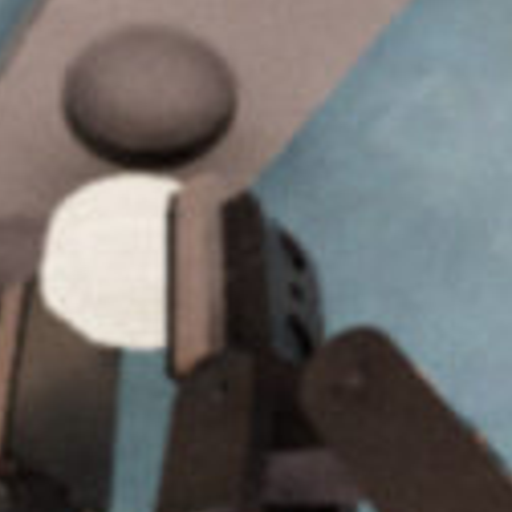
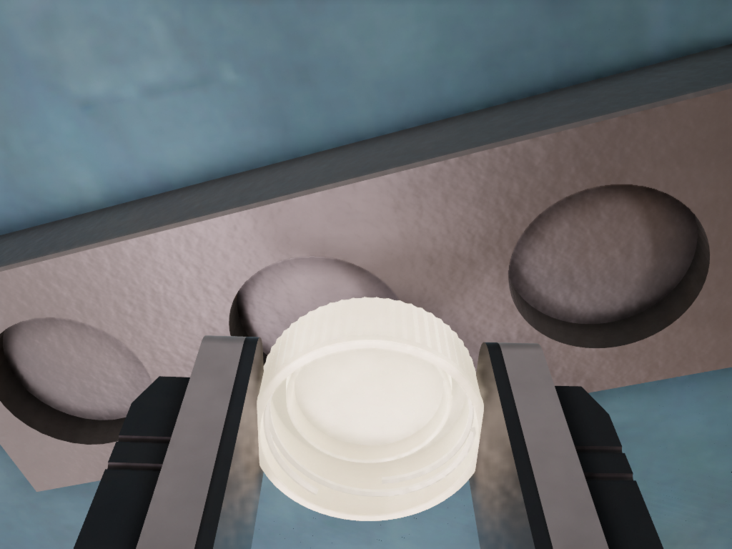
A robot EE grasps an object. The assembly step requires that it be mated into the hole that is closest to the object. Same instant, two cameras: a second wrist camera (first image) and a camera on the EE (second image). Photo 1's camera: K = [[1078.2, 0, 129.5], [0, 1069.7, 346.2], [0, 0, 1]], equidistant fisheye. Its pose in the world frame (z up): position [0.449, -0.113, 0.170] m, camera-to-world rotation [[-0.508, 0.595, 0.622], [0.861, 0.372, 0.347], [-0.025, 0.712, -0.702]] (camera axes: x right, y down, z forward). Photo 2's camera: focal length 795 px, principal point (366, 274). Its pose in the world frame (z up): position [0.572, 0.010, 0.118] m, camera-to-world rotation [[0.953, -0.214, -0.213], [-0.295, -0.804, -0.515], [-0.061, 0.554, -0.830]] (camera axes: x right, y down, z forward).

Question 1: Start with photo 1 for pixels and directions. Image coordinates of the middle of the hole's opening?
(148, 100)

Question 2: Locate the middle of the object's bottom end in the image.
(138, 238)

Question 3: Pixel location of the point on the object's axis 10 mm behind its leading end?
(136, 283)

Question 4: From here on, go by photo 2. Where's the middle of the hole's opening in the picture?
(318, 332)

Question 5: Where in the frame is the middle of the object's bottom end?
(368, 383)

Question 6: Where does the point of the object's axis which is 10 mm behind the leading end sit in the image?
(369, 433)

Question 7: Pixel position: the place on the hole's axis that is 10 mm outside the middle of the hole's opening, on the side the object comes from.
(311, 372)

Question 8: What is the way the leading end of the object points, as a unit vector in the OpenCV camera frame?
[0.00, -0.51, 0.86]

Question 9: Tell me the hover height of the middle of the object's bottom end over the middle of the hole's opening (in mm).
21.8

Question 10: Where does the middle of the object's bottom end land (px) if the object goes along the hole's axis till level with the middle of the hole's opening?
(376, 292)

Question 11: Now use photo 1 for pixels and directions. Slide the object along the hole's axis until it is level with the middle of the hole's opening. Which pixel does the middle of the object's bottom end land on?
(140, 161)

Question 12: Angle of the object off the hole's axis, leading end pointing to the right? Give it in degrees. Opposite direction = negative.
0

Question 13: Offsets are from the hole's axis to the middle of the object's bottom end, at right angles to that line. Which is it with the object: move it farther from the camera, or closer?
Move it closer to the camera, 12.8 mm.

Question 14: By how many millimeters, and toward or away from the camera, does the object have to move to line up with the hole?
12.8 mm toward the camera.

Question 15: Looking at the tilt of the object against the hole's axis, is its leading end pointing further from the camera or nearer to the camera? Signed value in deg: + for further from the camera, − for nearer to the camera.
-5

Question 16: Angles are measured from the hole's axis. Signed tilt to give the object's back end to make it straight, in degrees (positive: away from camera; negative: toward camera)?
-5°

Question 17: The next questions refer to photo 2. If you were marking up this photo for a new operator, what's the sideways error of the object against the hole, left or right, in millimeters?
Right, 8.5 mm

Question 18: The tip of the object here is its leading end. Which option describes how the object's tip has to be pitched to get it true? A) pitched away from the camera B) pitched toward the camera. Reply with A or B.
B

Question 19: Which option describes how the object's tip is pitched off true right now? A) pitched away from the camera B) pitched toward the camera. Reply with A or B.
A
